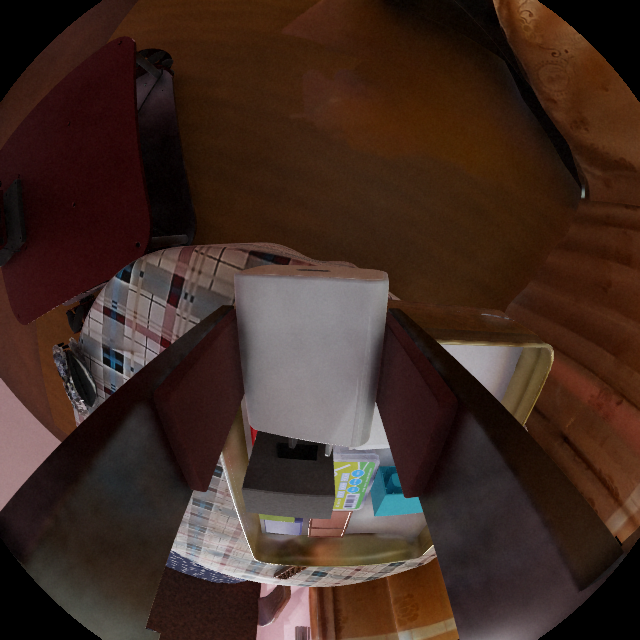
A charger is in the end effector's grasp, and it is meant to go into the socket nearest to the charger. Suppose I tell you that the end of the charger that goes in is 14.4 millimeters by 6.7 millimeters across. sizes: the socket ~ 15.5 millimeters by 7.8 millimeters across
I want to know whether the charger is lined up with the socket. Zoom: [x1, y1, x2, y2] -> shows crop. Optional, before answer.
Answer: [230, 310, 410, 490]
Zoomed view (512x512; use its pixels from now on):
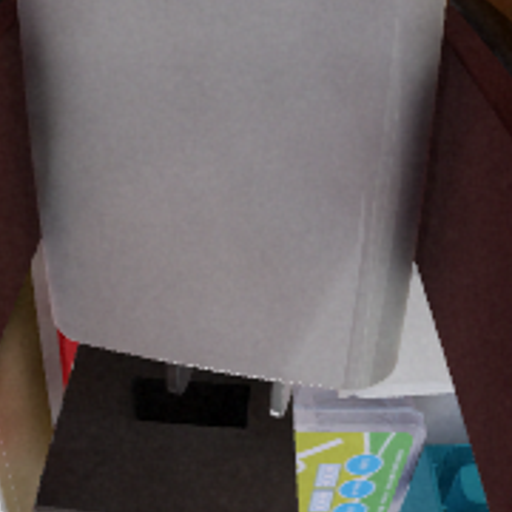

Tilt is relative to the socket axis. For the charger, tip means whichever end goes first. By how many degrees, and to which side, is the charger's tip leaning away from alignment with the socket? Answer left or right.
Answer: 3 degrees, right

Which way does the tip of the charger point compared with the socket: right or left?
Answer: Right

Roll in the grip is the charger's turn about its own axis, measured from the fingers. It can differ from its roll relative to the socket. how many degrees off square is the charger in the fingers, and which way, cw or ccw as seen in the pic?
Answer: 15° cw

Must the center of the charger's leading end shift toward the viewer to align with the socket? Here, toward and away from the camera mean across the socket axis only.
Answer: no

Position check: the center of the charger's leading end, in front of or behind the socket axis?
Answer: in front

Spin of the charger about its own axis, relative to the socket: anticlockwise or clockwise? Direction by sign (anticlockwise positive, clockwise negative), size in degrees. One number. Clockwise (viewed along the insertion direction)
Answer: -15

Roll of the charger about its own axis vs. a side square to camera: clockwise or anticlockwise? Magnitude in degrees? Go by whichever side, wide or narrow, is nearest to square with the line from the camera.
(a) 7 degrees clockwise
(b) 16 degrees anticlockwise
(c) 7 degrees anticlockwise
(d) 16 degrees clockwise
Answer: d

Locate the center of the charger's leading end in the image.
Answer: (230, 398)

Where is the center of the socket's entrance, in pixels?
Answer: (188, 402)

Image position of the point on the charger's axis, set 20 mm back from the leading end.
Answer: (230, 271)

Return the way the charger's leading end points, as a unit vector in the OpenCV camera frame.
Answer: [-0.02, 0.95, 0.31]

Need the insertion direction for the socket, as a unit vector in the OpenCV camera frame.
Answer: [-0.07, 0.94, 0.32]

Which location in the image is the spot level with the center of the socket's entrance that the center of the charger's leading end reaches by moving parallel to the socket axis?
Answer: (228, 415)

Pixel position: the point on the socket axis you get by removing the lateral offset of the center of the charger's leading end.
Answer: (189, 385)

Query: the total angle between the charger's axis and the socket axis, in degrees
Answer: 3 degrees
